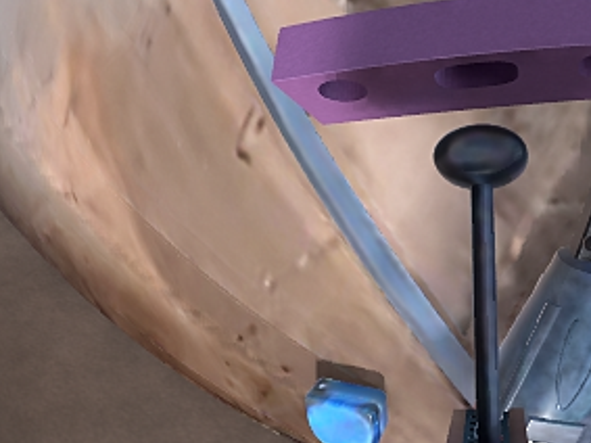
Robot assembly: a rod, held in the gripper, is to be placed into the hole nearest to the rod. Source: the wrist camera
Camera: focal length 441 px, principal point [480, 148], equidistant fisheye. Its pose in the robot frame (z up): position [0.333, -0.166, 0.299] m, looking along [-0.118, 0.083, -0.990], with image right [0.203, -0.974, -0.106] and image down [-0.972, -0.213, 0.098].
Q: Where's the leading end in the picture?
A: [479, 128]
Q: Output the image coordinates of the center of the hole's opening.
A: [476, 75]
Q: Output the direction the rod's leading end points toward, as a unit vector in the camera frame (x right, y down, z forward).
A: [-0.02, -0.93, 0.37]
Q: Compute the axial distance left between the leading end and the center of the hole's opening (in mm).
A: 32 mm
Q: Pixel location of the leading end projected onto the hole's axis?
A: [480, 138]
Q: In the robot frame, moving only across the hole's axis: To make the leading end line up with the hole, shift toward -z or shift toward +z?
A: -z
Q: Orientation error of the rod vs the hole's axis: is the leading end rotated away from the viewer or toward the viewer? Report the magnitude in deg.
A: away, 4 deg
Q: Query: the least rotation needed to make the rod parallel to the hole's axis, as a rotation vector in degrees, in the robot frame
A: [2, -4, 1]
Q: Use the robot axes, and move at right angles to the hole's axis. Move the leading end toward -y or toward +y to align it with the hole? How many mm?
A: 0 mm
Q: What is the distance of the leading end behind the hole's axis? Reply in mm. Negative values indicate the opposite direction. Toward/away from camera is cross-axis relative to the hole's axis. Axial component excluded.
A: -13
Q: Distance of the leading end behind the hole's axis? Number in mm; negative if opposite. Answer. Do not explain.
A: -13
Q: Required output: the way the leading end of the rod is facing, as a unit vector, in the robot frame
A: [0.85, 0.25, -0.45]
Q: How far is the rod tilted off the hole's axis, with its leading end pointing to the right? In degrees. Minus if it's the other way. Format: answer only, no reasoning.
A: 1
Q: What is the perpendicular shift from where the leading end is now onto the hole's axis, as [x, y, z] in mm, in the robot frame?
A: [-5.2, -0.1, -11.7]
